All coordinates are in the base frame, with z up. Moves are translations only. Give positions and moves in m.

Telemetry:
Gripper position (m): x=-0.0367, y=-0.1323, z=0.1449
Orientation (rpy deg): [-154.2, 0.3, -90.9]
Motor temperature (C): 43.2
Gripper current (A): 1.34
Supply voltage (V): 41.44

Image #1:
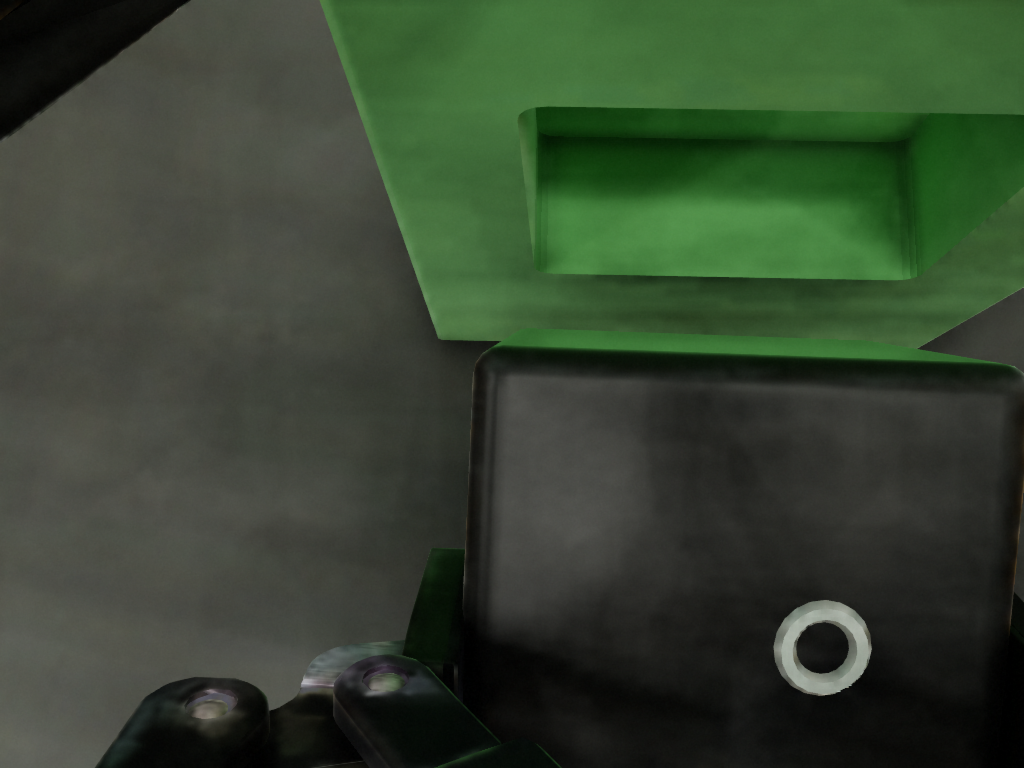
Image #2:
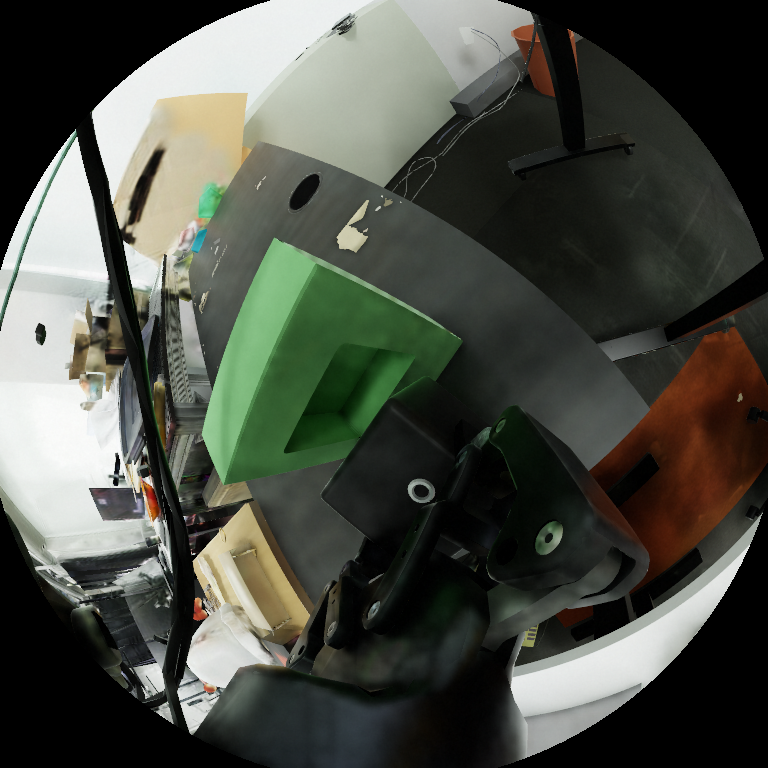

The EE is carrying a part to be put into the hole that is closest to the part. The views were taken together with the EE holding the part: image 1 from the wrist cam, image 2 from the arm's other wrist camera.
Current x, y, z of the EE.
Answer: x=-0.0367, y=-0.1323, z=0.1449

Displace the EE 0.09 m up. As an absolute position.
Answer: x=-0.0367, y=-0.1323, z=0.2349
